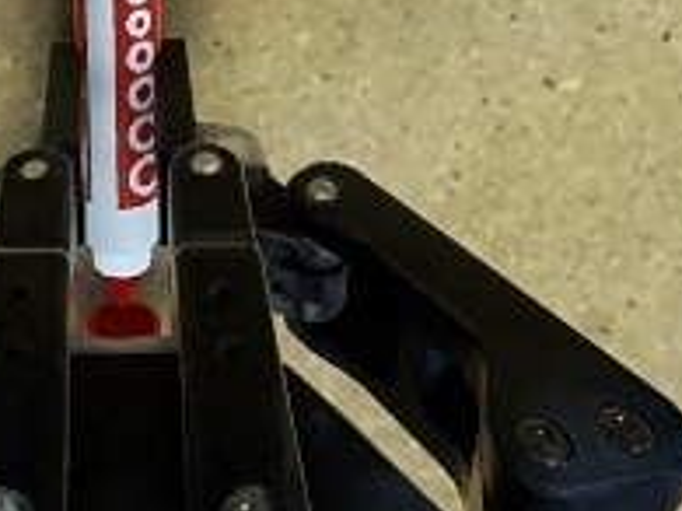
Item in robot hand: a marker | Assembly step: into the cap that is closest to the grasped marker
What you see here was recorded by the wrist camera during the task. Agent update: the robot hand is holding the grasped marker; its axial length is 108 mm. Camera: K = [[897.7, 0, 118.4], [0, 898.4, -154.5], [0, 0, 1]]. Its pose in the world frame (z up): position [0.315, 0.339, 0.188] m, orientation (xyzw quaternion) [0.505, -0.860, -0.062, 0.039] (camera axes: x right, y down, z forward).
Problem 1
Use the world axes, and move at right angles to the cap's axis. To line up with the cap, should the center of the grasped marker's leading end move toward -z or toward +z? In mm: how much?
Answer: -z, 1.6 mm
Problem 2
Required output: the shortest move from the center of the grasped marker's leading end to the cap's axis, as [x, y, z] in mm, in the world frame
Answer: [0.0, 0.0, -1.6]
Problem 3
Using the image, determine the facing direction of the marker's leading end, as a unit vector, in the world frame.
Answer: [-0.88, 0.47, -0.01]
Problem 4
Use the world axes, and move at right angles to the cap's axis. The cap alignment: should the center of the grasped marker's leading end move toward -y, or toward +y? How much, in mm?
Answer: 0.0 mm
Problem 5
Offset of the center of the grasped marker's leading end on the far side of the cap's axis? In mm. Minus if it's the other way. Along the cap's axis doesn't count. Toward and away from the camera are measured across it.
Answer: -1.6
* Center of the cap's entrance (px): (123, 322)
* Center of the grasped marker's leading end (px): (122, 301)
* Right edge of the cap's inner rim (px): (154, 321)
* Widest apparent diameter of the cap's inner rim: 61 px
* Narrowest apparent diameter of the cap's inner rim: 40 px
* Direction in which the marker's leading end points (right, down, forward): [0.02, 0.99, 0.16]
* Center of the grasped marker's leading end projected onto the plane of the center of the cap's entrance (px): (123, 327)
